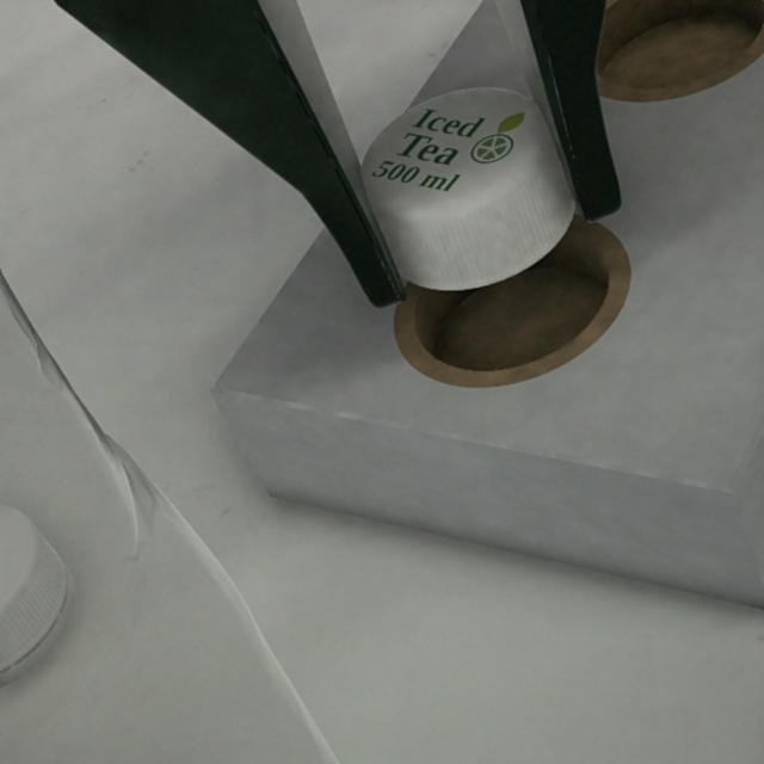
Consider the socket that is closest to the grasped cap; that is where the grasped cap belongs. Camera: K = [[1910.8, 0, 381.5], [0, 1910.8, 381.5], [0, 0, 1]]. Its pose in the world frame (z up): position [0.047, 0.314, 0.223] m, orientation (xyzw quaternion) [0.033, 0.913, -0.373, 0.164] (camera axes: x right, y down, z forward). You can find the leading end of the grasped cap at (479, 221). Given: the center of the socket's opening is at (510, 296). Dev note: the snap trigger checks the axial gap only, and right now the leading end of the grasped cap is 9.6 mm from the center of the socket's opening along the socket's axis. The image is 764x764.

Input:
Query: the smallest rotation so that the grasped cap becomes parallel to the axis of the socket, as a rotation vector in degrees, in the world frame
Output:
[-1, 0, 0]

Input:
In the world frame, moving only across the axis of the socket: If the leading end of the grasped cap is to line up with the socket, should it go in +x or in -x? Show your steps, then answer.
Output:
Move right ≈ 0.1 mm, along [-0.96, -0.27, 0.00]
Move away from the camera ≈ -7.9 mm, along [0.27, -0.96, 0.00]
x: 0.1 × -0.96 + -7.9 × 0.27 = -2.2 mm
Answer: -x

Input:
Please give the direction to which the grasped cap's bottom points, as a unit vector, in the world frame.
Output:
[0.01, 0.02, -1.00]

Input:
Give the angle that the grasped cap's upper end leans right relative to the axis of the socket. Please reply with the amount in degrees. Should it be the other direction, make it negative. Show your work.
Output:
Bottom at (479, 221)
10 mm back along its center line: (461, 173)
If it were straight, that would be at (460, 174)
The difference has a component of 0.9 px right
At about 6.62 px/mm, that's 0.9 / 6.62 = 0.1 mm
Its upper end leans asin(0.1 / 10) = 1° that way, so its bottom points left
Answer: 1

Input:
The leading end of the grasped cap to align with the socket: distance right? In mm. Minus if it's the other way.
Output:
0.1

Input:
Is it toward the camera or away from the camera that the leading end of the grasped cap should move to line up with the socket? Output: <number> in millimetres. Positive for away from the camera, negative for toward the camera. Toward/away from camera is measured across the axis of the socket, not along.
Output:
-7.9

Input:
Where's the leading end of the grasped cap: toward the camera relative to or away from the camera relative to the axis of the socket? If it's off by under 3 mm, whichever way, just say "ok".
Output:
away

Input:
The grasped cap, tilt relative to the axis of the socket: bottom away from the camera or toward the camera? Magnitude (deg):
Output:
toward, 1°

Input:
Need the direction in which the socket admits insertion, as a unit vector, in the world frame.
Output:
[0.00, 0.00, -1.00]

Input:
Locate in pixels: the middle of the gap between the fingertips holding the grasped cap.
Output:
(472, 201)

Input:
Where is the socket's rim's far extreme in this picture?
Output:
(486, 236)

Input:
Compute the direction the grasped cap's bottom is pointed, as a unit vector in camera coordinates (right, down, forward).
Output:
[0.32, 0.68, 0.66]

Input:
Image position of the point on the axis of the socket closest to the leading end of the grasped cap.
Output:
(492, 252)

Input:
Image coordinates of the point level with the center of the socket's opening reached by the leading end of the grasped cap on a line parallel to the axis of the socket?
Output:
(497, 265)

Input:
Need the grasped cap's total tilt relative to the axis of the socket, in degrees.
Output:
1°
